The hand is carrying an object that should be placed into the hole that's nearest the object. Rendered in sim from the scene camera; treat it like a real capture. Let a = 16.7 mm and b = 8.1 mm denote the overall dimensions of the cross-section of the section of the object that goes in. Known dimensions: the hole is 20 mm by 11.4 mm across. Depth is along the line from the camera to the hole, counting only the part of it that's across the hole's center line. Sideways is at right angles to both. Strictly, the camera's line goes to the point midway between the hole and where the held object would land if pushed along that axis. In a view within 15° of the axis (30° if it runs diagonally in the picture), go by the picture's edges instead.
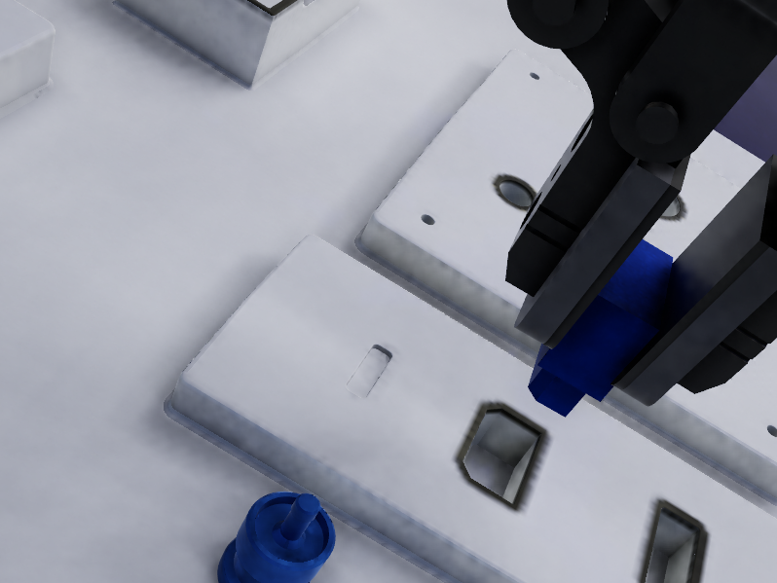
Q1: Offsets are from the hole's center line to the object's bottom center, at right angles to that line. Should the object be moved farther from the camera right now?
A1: No
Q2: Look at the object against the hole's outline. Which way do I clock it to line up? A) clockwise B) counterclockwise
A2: A
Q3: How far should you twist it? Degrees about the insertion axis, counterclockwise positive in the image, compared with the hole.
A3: -4
